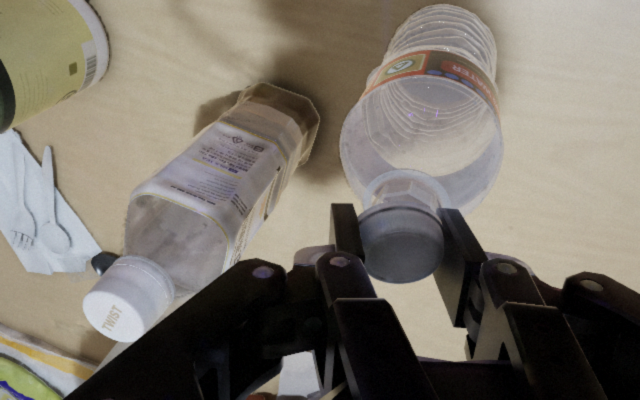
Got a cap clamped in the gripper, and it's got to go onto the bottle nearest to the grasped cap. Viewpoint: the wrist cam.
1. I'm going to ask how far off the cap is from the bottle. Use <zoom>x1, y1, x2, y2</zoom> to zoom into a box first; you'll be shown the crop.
<zoom>300, 130, 470, 300</zoom>
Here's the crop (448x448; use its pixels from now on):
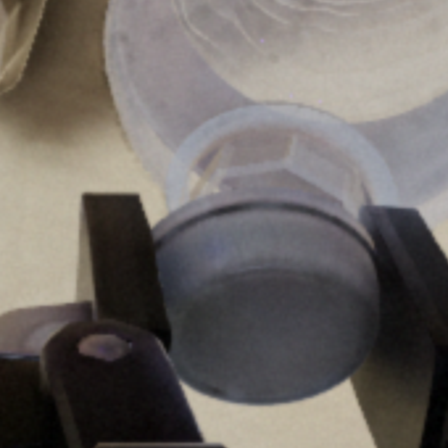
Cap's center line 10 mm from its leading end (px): (261, 330)
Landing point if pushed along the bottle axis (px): (264, 224)
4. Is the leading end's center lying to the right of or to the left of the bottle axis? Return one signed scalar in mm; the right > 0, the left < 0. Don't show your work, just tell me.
-1.5
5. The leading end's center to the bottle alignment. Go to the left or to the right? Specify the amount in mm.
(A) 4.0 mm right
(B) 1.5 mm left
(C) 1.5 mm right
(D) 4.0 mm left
C
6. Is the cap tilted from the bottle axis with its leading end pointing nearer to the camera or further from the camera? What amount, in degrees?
Nearer, 5.1°
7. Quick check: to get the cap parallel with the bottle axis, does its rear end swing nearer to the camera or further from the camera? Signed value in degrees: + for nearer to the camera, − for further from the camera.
5.1
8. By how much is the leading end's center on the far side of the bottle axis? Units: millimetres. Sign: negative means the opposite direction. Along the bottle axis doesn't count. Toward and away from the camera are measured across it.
-1.8
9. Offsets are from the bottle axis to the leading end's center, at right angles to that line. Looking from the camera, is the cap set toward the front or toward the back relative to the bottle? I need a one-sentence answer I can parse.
It is set toward the front.
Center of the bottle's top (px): (273, 239)
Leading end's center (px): (252, 271)
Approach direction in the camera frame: [0.27, -0.52, 0.81]
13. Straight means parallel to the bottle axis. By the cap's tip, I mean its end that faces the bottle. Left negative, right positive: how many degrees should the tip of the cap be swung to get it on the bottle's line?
15.5°
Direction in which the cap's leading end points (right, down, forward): [0.01, -0.63, 0.78]
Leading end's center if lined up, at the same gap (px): (262, 286)
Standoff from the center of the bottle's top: 10.5 mm
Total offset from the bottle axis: 2.4 mm
